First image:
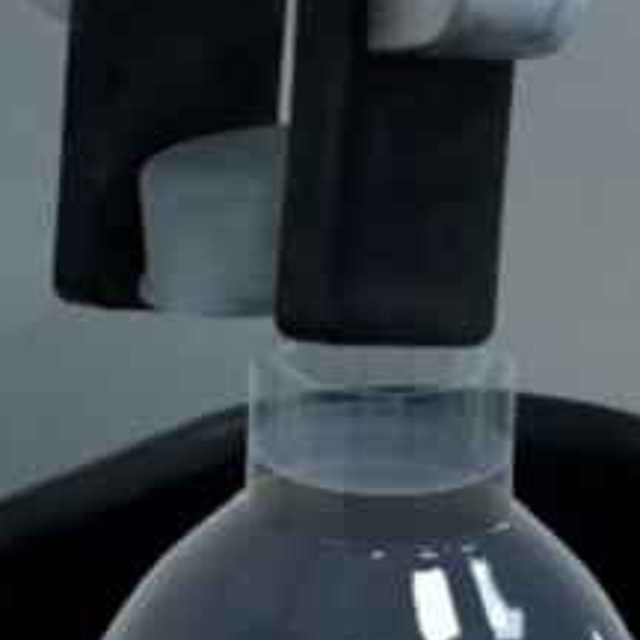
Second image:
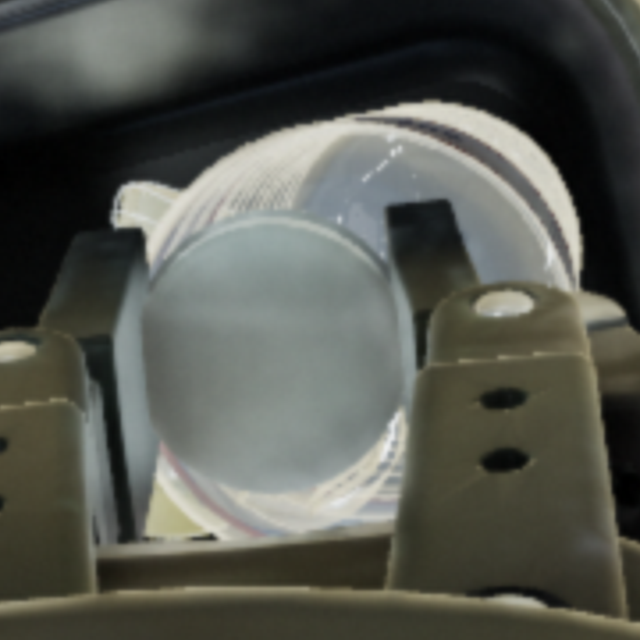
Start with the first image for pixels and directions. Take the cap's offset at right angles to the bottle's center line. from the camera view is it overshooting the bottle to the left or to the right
to the left
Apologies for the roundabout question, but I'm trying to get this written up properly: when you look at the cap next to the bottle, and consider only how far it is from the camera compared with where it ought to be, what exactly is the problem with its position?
It's too close to the camera
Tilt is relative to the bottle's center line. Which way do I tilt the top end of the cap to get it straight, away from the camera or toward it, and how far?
Toward the camera, 5 degrees
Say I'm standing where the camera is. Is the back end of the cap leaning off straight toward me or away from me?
Away
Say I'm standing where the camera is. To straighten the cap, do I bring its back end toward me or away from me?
Toward
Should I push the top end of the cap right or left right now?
Right
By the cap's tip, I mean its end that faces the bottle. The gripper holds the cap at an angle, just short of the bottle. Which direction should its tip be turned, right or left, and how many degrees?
Left, 8 degrees
